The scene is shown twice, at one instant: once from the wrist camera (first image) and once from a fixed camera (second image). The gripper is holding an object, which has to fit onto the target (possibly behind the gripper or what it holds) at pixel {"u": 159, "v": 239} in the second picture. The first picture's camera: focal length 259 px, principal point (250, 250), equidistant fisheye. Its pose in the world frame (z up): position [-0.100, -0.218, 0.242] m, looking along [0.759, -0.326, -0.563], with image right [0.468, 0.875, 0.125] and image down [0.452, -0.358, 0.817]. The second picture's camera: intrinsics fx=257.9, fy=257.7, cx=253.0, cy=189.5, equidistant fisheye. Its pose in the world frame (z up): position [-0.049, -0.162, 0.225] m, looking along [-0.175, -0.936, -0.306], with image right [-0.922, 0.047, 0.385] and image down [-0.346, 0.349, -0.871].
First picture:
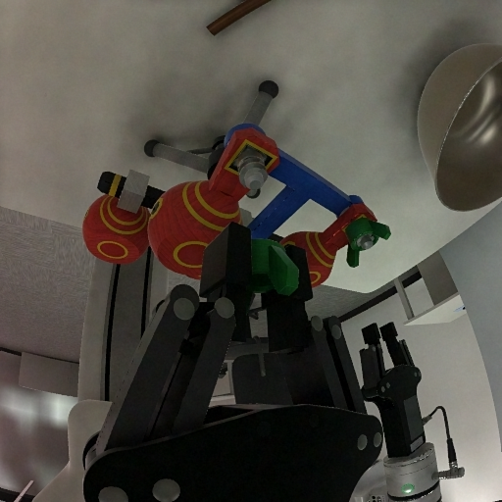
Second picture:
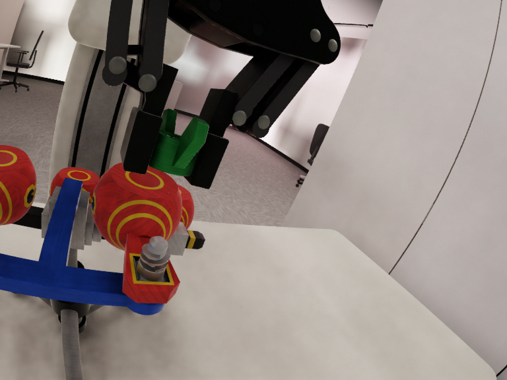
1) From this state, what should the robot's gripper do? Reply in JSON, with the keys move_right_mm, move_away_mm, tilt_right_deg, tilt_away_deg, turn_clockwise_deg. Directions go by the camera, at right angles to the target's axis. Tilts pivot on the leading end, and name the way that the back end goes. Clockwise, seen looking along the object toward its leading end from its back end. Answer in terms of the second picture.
{"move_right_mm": 4.8, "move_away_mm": -6.4, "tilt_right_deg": 0, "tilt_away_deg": -8, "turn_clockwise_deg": 0}
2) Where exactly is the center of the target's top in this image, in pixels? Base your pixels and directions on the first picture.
(255, 185)
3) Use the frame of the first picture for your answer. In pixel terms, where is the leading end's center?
(258, 252)
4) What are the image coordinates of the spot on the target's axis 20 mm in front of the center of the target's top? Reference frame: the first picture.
(263, 226)
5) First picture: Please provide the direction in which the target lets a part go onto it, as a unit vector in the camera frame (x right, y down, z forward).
[-0.12, -0.82, 0.56]
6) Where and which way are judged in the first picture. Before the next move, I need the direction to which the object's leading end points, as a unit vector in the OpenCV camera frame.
[-0.01, -0.87, 0.50]
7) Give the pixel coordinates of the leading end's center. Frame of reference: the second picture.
(166, 167)
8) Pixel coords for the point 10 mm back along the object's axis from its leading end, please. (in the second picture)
(175, 139)
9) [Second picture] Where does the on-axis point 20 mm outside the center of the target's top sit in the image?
(173, 190)
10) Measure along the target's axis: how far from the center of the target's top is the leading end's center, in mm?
24.5 mm
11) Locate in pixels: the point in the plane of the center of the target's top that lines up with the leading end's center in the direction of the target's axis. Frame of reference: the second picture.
(149, 226)
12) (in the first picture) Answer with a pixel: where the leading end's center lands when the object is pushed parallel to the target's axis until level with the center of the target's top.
(249, 200)
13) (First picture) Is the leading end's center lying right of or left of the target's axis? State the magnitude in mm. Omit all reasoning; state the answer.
Left, 3.3 mm
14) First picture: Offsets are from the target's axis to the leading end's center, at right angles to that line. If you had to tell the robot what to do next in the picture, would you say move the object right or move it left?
I'd say move it right.
